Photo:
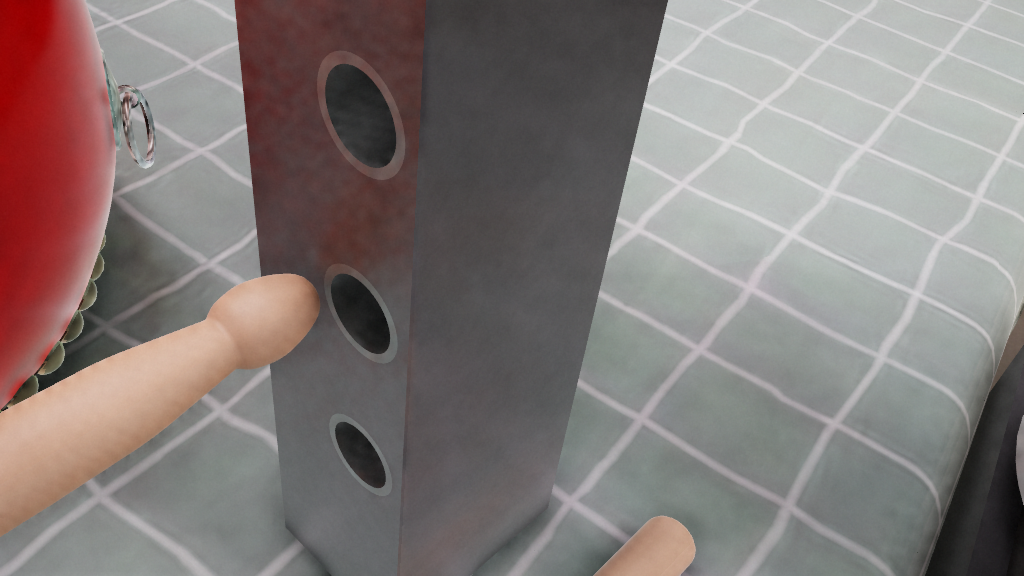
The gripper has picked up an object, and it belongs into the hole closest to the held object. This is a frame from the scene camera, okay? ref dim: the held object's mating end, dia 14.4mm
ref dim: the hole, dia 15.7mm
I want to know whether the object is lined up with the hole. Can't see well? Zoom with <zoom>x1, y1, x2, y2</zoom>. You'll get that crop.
<zoom>0, 66, 510, 576</zoom>
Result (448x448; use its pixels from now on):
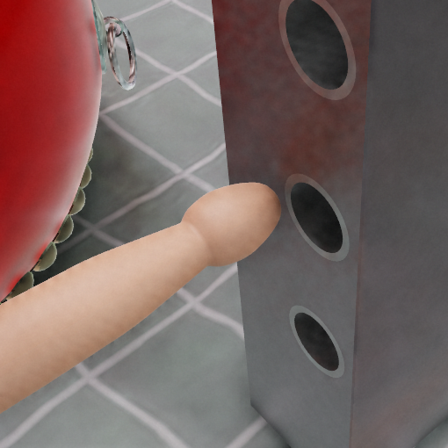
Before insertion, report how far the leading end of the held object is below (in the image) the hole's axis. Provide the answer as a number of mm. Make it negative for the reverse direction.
-7.7
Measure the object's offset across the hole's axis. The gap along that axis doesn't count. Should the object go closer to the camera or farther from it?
Closer
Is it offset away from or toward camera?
Away
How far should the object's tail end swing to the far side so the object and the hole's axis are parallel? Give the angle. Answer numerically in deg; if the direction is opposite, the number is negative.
0
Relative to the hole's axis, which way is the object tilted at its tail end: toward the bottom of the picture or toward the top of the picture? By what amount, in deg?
1° down
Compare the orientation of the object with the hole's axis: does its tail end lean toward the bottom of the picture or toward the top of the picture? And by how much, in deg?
1° down
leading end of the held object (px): (273, 197)
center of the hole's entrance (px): (316, 218)
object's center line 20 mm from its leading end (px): (188, 247)
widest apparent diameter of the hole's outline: 80 px
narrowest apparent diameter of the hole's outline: 36 px
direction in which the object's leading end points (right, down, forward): [0.67, -0.46, 0.58]
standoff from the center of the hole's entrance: 2.9 mm
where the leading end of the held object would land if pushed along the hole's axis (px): (285, 191)
